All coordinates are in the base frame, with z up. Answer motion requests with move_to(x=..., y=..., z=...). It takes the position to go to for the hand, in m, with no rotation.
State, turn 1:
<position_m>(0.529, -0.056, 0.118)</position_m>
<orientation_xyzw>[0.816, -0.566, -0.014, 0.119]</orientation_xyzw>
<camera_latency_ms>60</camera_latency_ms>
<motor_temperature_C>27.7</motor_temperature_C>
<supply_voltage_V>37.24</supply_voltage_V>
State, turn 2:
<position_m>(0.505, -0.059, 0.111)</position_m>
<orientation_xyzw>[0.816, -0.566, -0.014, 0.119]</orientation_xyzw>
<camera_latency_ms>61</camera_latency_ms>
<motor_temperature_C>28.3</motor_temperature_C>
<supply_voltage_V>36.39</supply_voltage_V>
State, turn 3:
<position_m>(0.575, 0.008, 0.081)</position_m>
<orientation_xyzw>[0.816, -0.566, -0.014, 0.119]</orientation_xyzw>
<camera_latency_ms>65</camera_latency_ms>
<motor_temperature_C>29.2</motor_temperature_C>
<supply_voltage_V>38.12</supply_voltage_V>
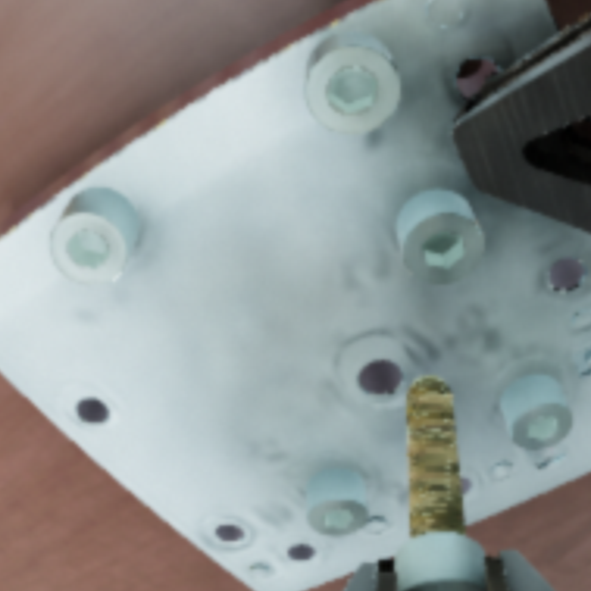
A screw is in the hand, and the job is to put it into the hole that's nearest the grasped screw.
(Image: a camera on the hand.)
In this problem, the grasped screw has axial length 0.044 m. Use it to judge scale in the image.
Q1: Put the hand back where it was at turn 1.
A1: move_to(x=0.529, y=-0.056, z=0.118)
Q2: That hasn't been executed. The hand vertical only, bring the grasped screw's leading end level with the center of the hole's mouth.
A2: move_to(x=0.575, y=0.008, z=0.073)
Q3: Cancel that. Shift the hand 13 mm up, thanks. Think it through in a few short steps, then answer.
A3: Now at (0.575, 0.008, 0.081)
Move by (0.000, 0.000, 0.013)
x: 0.575 + 0.000 = 0.575
y: 0.008 + 0.000 = 0.008
z: 0.081 + 0.013 = 0.094
=> move_to(x=0.575, y=0.008, z=0.094)
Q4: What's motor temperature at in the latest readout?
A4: 29.2 C
